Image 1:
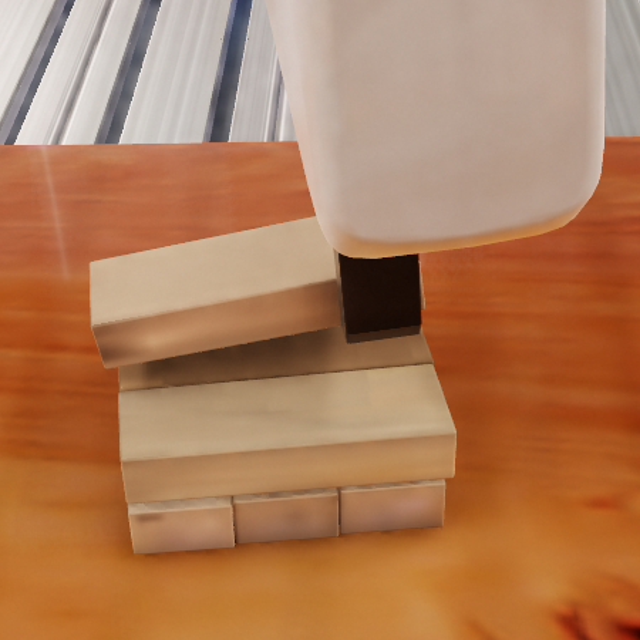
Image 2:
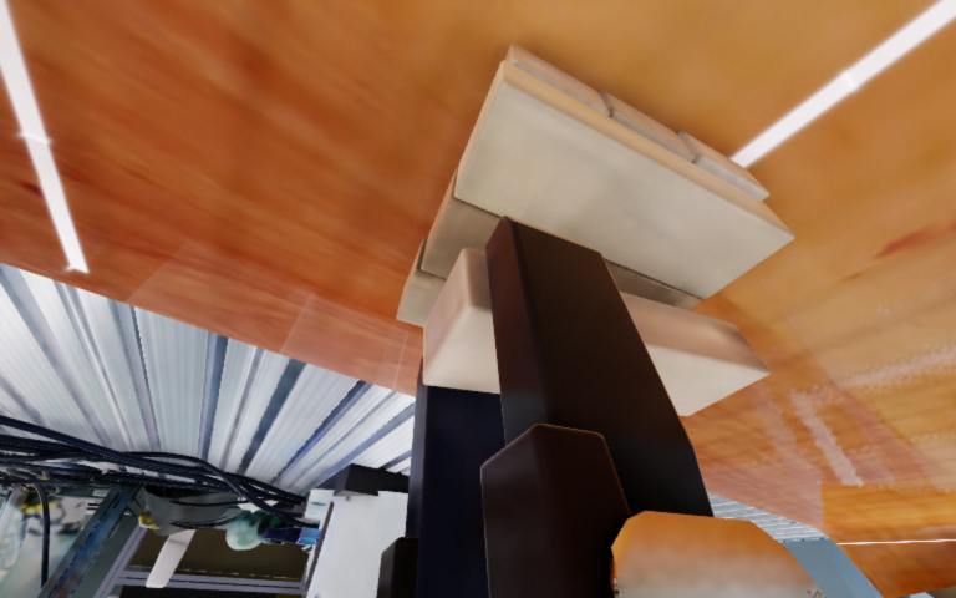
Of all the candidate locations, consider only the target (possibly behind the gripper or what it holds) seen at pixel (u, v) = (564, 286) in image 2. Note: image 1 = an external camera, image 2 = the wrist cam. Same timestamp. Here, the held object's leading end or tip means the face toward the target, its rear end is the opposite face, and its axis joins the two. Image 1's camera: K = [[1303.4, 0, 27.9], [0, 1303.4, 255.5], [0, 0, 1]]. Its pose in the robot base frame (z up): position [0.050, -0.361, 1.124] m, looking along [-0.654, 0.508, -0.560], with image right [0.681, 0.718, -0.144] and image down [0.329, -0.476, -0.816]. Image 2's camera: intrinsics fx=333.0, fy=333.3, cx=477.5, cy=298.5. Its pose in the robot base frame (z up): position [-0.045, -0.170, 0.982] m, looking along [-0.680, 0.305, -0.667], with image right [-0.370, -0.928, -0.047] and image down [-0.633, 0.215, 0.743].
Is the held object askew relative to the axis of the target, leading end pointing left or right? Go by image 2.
Left
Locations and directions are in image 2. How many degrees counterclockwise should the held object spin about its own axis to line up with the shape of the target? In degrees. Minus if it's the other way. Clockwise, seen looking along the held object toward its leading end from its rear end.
0
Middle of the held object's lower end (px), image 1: [256, 307]
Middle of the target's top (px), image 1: [268, 344]
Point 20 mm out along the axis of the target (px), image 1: [265, 279]
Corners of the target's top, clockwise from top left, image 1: [115, 328], [413, 299], [436, 362], [117, 391]
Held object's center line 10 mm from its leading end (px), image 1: [249, 276]
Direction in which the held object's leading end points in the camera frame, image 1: [0.27, 0.76, 0.59]
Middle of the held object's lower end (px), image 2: [589, 324]
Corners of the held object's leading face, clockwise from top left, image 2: [463, 245], [734, 322], [662, 370], [422, 326]
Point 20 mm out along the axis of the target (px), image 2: [575, 348]
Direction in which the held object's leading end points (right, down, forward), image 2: [-0.10, -0.73, 0.67]
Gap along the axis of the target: 0.014 m
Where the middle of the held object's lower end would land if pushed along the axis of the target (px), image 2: [580, 282]
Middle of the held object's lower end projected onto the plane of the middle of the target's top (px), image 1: [258, 353]
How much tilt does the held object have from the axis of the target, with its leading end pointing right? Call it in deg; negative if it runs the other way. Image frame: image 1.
+7
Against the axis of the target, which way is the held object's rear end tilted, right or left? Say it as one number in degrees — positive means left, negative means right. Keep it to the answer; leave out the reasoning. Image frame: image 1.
+7
